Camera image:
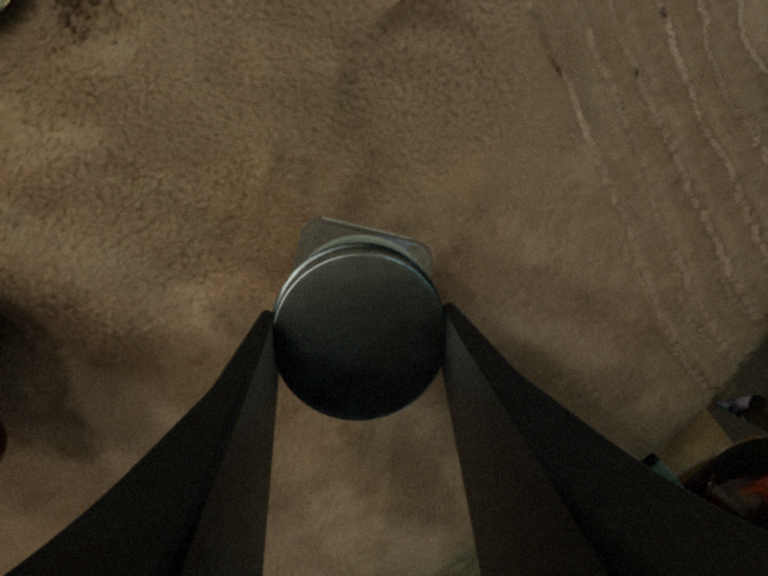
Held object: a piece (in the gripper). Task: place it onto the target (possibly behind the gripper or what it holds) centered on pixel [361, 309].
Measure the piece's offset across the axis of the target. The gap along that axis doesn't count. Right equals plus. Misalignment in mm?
-1.1 mm

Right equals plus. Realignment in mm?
1.1 mm

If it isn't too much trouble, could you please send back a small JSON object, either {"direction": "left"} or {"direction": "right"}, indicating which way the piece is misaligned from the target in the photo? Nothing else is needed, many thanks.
{"direction": "left"}

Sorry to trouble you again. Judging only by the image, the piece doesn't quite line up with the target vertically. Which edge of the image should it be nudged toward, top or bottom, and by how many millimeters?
Top, 3.9 mm

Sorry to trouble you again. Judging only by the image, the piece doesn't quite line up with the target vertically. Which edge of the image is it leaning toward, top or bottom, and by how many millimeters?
Bottom, 3.9 mm

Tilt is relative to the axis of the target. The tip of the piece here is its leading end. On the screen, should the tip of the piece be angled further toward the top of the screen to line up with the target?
No

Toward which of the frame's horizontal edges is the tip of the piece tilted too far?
Toward the top edge
